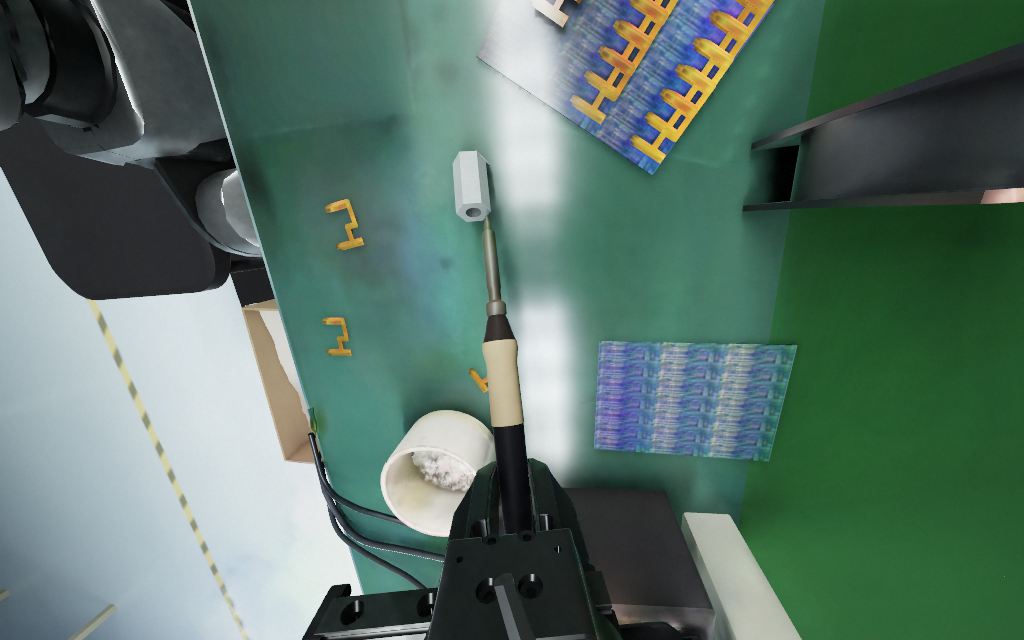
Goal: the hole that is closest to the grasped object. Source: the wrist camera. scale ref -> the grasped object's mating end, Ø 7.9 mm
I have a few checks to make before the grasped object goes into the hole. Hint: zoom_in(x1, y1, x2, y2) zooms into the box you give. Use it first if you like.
zoom_in(450, 170, 550, 270)
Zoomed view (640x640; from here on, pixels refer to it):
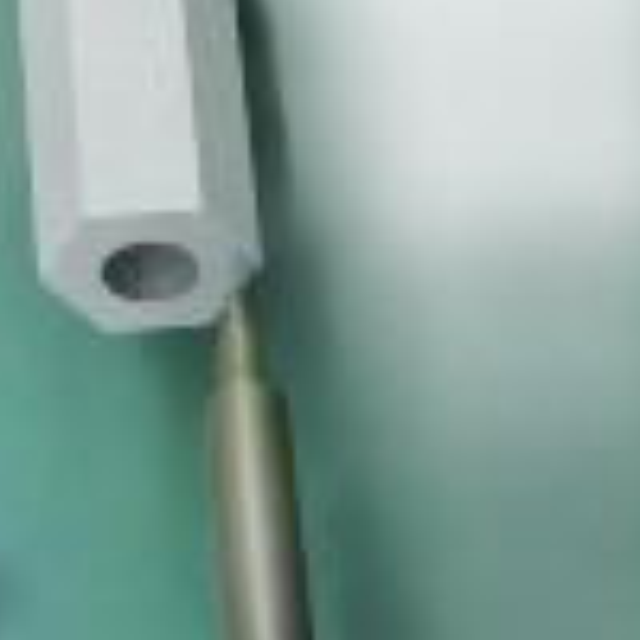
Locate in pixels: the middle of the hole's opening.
(150, 273)
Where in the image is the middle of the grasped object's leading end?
(233, 290)
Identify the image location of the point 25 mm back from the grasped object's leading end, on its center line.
(259, 536)
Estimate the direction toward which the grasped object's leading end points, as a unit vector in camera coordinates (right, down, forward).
[-0.11, -0.98, 0.19]
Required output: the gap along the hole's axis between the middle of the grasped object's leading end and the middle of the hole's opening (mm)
2.6 mm
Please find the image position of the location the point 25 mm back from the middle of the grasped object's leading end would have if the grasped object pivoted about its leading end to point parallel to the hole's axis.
(257, 526)
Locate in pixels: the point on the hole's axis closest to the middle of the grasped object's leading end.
(152, 296)
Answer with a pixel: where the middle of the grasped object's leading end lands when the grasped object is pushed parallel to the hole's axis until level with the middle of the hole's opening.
(231, 267)
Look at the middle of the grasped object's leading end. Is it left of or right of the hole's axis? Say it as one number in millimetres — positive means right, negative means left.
7.7
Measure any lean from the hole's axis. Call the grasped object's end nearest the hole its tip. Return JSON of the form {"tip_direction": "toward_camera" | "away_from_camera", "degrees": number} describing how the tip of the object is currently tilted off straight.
{"tip_direction": "toward_camera", "degrees": 5}
